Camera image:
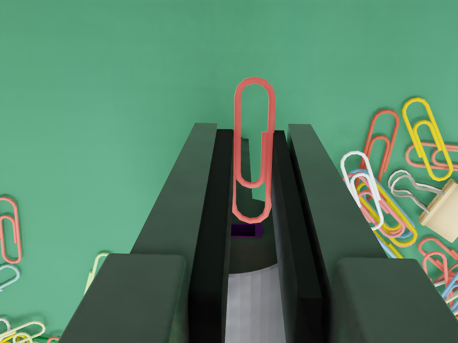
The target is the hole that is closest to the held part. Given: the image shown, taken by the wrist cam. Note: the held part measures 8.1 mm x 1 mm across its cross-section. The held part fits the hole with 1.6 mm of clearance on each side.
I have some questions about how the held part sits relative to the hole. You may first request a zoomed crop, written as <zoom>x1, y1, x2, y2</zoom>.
<zoom>130, 40, 370, 280</zoom>
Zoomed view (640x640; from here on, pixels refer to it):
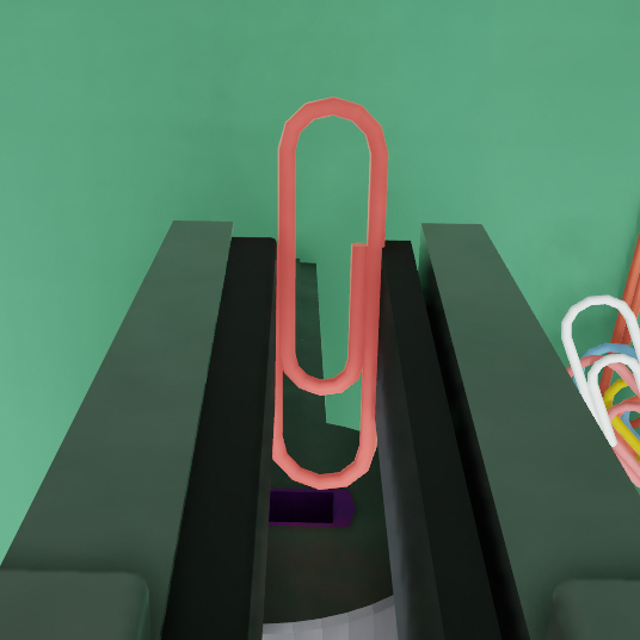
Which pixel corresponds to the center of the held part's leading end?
(319, 489)
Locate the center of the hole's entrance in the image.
(262, 506)
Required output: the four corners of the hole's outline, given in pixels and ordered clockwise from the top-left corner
(191, 489), (338, 492), (338, 523), (184, 519)
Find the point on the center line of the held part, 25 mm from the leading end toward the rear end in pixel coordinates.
(326, 138)
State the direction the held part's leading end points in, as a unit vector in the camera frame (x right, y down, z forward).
[0.00, 0.95, 0.32]
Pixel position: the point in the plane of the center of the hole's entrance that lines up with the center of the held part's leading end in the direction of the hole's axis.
(319, 530)
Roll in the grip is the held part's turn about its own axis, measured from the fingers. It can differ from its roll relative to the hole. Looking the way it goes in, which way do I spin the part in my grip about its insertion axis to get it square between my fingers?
Counterclockwise
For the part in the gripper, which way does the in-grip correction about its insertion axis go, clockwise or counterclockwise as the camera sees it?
counterclockwise
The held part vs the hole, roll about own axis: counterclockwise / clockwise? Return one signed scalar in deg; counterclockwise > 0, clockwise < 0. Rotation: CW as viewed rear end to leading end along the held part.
-12
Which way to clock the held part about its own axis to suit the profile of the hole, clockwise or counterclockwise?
Counterclockwise
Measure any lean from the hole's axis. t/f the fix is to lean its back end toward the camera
true
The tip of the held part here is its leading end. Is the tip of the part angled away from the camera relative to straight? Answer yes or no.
no
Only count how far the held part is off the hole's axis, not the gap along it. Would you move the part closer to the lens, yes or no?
No
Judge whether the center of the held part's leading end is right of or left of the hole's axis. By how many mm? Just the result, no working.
Right, 4.2 mm
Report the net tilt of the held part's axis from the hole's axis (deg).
6 deg
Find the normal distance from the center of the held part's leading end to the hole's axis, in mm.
5.3 mm
